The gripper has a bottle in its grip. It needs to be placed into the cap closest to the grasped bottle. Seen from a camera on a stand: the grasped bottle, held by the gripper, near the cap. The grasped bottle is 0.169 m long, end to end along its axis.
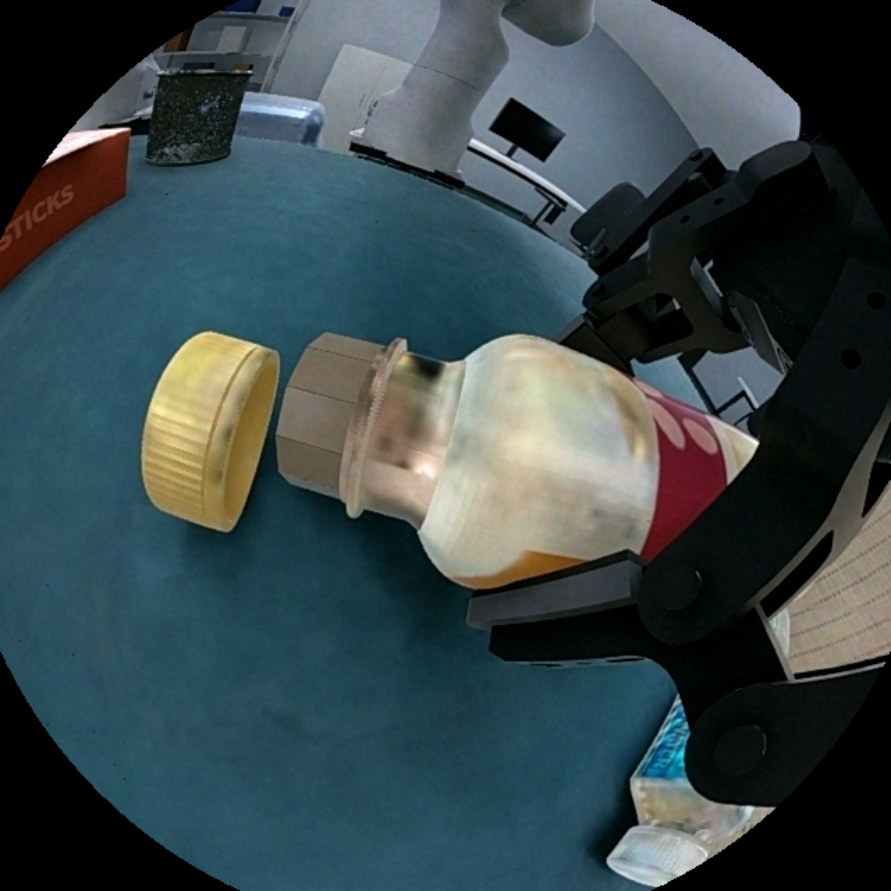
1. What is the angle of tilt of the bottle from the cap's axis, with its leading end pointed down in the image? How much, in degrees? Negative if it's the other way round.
0
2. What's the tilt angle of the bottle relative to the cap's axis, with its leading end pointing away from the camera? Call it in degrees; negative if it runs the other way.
+17
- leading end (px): (312, 408)
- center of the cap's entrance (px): (251, 441)
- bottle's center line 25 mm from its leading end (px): (420, 438)
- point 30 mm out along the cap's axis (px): (380, 478)
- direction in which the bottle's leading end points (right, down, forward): [-0.96, -0.26, -0.08]
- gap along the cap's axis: 11.0 mm
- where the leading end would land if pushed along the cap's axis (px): (266, 394)
